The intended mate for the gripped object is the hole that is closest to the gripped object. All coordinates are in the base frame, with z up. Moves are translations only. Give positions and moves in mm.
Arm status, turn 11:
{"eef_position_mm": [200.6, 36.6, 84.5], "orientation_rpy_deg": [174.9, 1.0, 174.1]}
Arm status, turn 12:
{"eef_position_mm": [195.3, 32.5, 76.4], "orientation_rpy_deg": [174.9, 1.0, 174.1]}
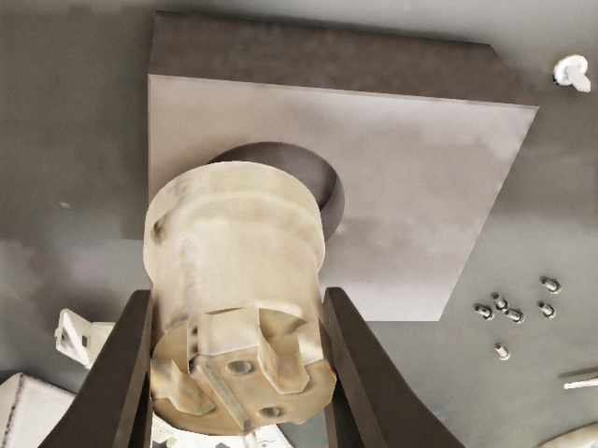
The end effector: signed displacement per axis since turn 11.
[-5.3, -4.1, -8.1]
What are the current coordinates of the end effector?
[195.3, 32.5, 76.4]
